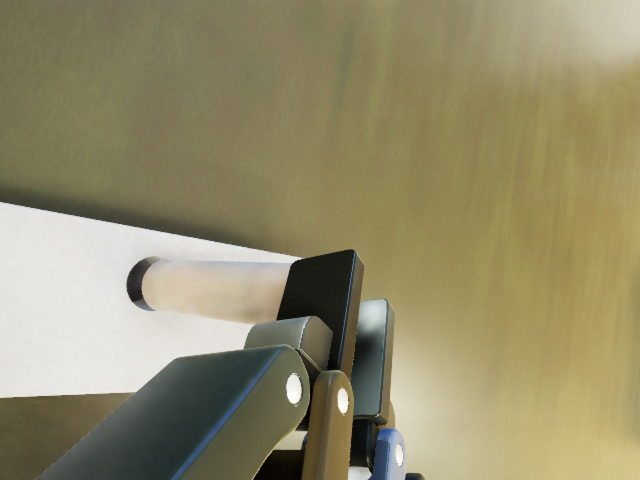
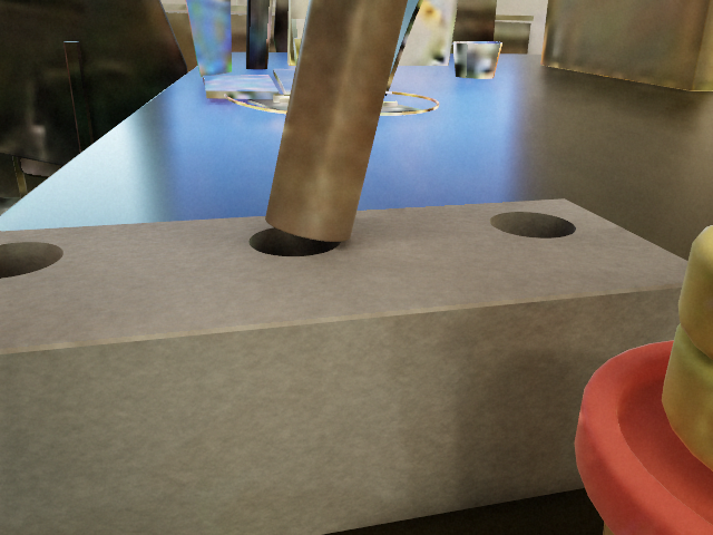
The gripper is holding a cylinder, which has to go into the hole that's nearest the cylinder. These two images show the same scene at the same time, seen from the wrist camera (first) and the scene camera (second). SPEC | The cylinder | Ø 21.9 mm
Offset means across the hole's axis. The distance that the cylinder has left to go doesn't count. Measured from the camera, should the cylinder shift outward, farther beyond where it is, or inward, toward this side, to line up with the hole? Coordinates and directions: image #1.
Inward
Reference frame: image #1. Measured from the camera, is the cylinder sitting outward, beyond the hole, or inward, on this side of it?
Outward
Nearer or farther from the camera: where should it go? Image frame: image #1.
nearer
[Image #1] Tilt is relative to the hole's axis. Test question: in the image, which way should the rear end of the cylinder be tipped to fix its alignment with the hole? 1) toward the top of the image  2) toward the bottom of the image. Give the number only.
2
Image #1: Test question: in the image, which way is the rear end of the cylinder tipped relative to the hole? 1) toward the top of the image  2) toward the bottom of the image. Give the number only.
1
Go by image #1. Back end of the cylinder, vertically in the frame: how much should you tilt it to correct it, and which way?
4°, down
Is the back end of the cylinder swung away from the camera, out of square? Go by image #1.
Yes
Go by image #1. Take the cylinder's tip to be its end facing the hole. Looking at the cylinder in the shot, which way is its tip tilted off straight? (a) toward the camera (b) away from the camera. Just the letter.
a
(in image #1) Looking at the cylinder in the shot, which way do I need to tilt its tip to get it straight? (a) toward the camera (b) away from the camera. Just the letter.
b
